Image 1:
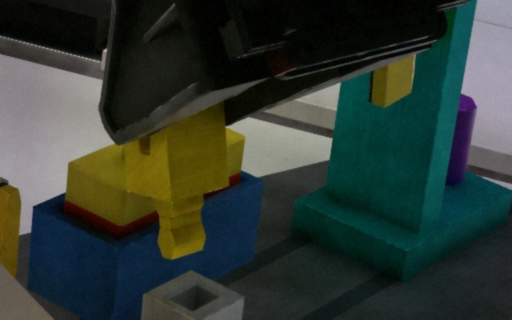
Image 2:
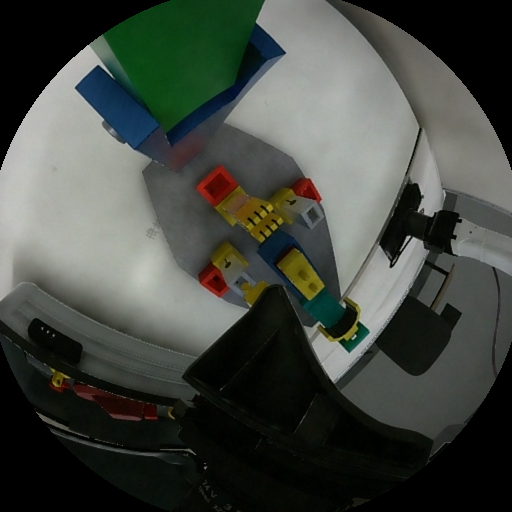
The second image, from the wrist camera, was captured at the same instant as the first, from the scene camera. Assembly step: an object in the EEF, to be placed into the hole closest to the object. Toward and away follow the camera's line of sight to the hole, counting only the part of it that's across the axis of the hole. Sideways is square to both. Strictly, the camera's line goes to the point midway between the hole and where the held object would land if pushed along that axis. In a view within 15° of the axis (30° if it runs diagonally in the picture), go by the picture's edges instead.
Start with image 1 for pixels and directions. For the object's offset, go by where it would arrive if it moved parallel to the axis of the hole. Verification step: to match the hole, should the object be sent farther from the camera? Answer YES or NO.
YES
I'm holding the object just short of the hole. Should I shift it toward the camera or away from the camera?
I should shift it away from the camera.
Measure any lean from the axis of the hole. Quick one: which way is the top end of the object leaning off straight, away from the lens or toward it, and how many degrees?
Away from the lens, 11°
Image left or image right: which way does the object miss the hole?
Image left
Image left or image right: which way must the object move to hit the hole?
Image right
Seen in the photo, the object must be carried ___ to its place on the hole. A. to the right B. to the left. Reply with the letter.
A
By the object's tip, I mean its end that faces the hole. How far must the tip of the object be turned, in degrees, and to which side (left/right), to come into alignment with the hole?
10 degrees, left
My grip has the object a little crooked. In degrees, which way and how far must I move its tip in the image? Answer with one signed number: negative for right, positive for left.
10°
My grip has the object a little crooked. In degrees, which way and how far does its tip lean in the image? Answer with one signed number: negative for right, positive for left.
-10°
